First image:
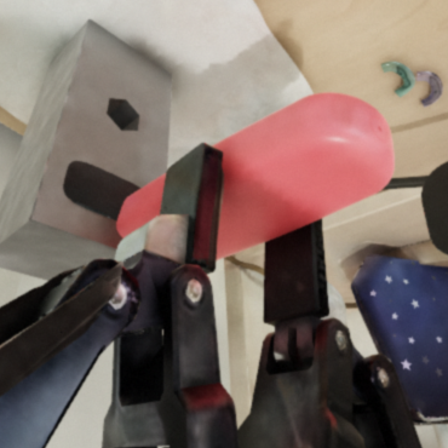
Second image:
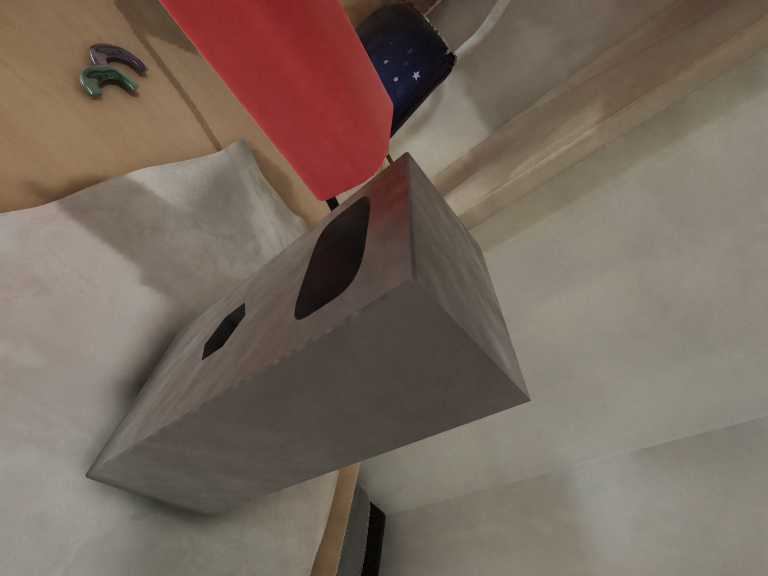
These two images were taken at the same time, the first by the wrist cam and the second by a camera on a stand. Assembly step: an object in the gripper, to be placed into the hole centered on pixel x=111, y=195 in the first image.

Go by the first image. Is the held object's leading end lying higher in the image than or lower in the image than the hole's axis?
lower
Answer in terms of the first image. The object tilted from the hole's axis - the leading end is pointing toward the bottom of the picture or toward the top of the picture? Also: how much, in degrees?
up, 1 degree
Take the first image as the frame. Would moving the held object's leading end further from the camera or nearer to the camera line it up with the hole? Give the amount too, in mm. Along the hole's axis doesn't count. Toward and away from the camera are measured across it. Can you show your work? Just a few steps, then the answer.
The first image: leading end at (163, 232), hole at (111, 195)
The second image: leading end at (357, 145), hole at (335, 249)
Let g be the gap along the axis, d the offset away from the first image's camera, and s the offset downward in the first image
s ≈ 25.3 mm
In the first image it looks 8.2 mm out along the axis: 0.68 g + 0.73 d - 0.07 s = 8.2
In the second image it looks 14.3 mm out along the axis: 0.95 g + 0.3 d + 0.09 s = 14.3
Solving: g = 11.8 mm, d = 2.6 mm
=> nearer, 2.6 mm
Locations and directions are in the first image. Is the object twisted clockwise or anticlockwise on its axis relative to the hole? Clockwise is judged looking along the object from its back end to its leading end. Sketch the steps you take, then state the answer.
Across its leading end, its midline runs from (119, 211) to (203, 251)
Matched to the hole, that would run from (118, 217) to (204, 245)
So it's rolled about 7° clockwise
=> clockwise
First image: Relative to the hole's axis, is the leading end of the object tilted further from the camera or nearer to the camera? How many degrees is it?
further, 12 degrees
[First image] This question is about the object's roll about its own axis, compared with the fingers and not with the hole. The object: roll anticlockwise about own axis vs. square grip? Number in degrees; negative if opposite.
-4
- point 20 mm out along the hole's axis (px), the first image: (139, 174)
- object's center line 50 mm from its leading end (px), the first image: (240, 194)
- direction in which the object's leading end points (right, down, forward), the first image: [-0.63, 0.43, 0.64]
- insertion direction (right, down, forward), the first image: [-0.72, 0.51, 0.47]
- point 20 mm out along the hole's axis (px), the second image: (273, 189)
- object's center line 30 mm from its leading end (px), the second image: (278, 22)
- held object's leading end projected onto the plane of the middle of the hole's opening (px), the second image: (385, 179)
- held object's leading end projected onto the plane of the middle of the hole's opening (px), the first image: (146, 242)
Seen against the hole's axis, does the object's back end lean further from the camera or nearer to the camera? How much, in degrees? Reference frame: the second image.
nearer, 10 degrees
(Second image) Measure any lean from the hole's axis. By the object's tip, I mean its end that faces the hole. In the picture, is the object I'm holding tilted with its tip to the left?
Yes
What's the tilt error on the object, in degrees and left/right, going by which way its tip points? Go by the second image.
6° left
